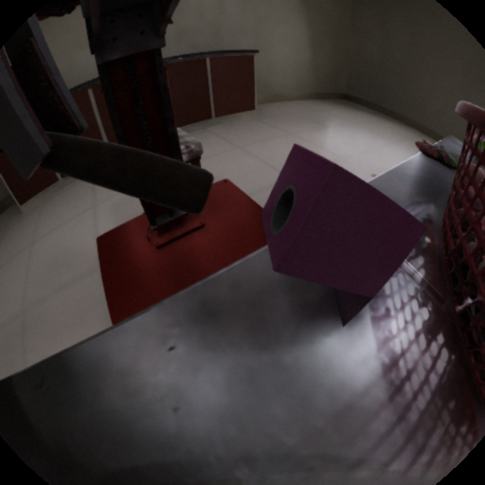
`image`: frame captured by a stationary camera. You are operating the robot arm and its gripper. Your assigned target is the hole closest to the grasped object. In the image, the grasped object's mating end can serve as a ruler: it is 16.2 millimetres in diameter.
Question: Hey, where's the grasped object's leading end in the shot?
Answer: (208, 194)
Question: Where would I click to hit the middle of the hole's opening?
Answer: (282, 209)
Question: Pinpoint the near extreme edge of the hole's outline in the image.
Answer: (290, 212)
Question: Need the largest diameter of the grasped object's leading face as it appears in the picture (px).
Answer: 43 px
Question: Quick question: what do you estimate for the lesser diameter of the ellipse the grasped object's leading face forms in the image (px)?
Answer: 1 px
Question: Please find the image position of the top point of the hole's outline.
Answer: (290, 188)
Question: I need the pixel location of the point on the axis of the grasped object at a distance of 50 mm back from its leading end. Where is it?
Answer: (83, 158)
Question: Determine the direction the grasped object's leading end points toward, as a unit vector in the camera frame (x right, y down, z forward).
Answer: [0.93, 0.29, 0.24]
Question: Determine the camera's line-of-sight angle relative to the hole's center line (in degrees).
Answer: 70°
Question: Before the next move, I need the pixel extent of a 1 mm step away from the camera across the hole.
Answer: 0.9
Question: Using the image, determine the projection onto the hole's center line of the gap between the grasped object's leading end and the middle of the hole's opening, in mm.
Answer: 28 mm
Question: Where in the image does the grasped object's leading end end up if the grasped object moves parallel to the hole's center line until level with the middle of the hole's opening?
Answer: (281, 220)
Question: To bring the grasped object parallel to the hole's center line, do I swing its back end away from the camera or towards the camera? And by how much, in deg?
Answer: Away, 1°
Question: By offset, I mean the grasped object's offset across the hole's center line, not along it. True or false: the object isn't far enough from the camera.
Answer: True
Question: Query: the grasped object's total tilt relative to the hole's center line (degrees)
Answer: 1°
